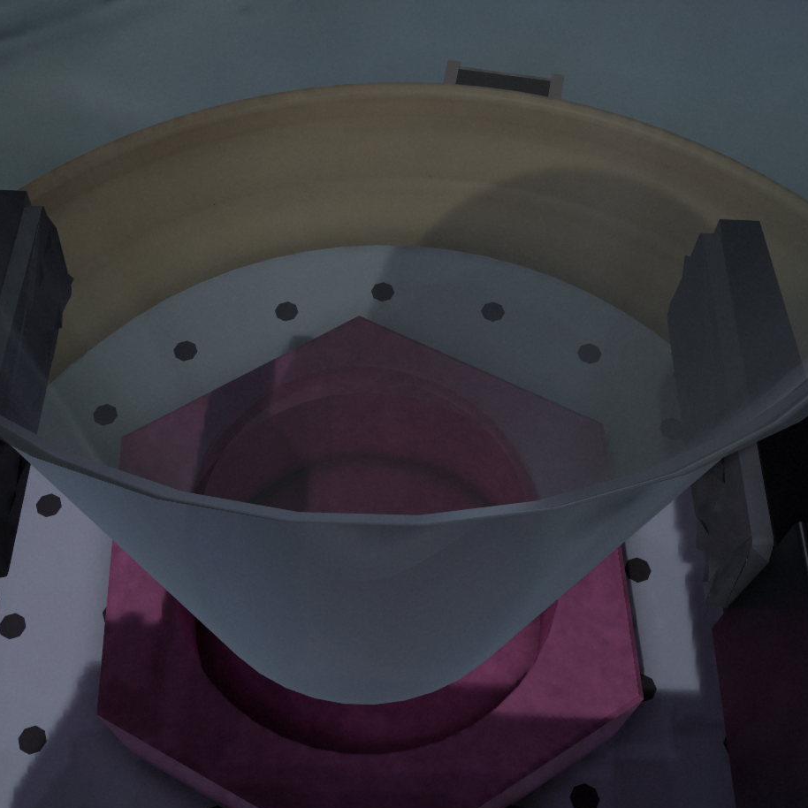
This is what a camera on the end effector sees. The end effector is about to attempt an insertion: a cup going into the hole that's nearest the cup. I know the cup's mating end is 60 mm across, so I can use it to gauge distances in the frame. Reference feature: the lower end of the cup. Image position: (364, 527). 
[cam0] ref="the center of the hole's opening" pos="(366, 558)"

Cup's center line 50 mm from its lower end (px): (366, 379)
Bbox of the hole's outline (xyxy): [174, 393, 559, 753]
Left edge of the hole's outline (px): (173, 563)
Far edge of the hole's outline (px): (362, 392)
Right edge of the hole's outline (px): (559, 553)
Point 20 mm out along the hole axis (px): (364, 507)
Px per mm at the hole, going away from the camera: 5.6
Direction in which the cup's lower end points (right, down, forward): [0.00, 0.40, 0.92]
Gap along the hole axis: 11.4 mm
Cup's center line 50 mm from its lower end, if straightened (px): (360, 352)
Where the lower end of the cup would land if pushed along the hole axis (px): (365, 555)

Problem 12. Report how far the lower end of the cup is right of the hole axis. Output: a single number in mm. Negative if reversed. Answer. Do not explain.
-0.1

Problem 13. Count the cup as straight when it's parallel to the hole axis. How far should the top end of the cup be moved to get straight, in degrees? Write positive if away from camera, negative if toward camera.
+4°

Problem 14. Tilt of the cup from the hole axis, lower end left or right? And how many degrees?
Left, 1 deg

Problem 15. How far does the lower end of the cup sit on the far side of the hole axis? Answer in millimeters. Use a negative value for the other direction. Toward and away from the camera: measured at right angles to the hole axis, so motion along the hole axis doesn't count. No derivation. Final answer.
0.6

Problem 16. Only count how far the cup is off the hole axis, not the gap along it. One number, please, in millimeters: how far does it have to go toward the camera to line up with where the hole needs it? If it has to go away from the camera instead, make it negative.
+0.6 mm
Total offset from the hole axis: 0.6 mm
